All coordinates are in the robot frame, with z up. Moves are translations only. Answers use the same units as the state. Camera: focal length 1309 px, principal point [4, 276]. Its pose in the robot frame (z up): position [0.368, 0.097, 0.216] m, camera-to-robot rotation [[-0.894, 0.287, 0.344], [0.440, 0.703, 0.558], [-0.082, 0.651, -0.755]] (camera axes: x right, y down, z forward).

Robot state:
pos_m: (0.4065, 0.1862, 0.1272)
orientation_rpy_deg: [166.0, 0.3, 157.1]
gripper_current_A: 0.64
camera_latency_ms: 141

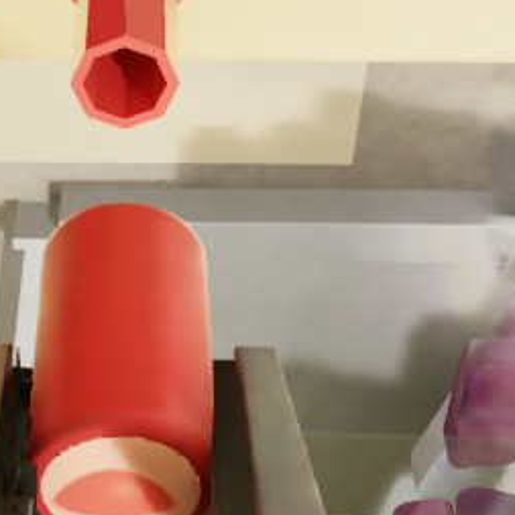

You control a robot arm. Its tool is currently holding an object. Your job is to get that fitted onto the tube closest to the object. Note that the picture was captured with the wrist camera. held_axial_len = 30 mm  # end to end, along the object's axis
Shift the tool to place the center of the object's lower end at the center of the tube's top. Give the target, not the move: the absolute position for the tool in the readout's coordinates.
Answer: (0.4054, 0.1829, 0.0983)

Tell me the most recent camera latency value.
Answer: 141 ms
